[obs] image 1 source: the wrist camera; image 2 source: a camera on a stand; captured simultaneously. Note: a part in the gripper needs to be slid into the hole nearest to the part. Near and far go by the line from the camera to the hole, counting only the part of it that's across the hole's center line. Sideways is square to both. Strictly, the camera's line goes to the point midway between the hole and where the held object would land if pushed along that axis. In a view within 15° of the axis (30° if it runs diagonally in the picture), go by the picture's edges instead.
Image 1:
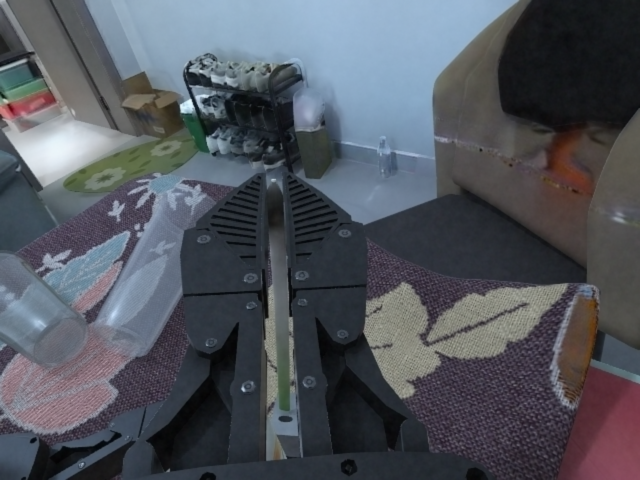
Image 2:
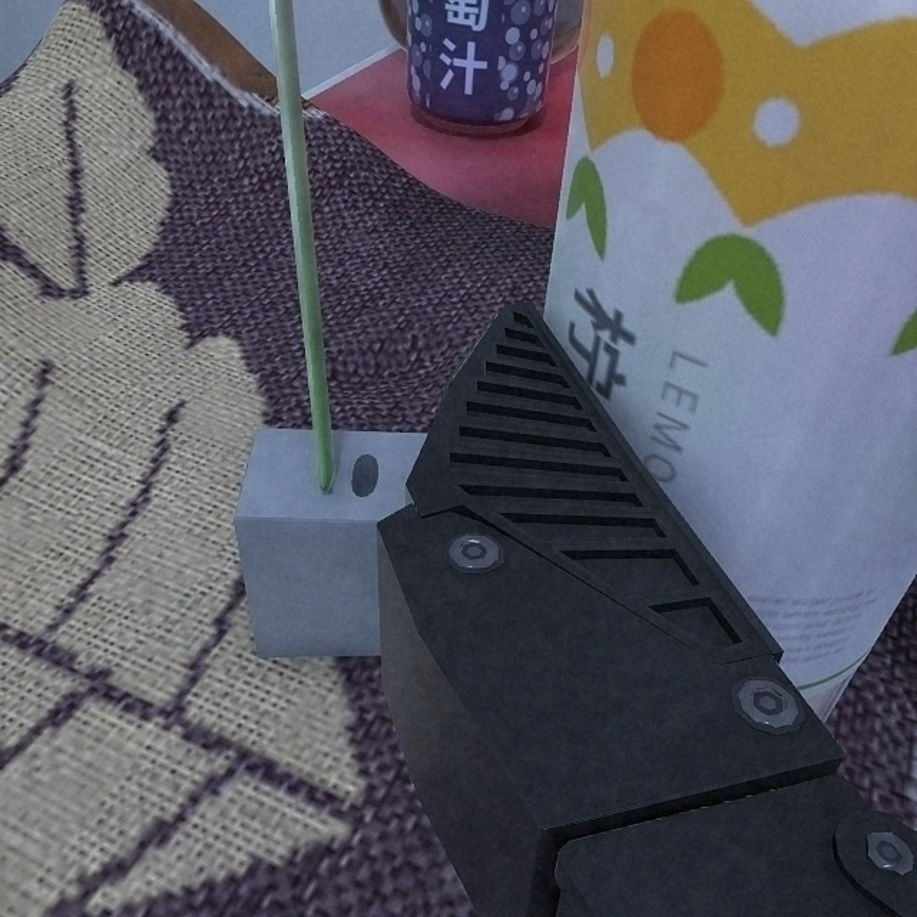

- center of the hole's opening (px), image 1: (285, 419)
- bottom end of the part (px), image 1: (284, 409)
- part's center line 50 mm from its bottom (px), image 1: (282, 371)
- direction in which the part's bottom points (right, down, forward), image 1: [-0.03, 0.77, 0.63]
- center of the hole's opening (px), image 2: (365, 475)
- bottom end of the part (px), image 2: (327, 478)
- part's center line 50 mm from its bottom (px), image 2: (298, 181)
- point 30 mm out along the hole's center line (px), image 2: (362, 331)
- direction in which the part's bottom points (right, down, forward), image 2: [0.00, 0.85, 0.52]
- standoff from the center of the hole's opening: 0.9 mm
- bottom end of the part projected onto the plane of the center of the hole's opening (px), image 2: (327, 481)
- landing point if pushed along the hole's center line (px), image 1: (284, 410)
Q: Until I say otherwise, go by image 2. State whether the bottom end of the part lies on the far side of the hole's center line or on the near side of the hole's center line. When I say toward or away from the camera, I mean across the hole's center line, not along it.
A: near side
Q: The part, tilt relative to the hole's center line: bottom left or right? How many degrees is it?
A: right, 2°
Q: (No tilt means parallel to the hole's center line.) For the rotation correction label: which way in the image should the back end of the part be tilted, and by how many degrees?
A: Right, 2°
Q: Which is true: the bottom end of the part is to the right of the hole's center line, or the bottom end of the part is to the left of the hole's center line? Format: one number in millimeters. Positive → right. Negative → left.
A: -6.5
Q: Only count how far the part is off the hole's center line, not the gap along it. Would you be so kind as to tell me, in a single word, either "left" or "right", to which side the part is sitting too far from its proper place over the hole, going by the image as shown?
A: left
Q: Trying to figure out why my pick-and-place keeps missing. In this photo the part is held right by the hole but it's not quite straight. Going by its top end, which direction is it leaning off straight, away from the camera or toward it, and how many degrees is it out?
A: Away from the camera, 11°
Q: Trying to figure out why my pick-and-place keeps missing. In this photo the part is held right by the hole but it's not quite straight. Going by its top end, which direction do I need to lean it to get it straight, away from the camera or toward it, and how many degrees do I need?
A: Toward the camera, 11°
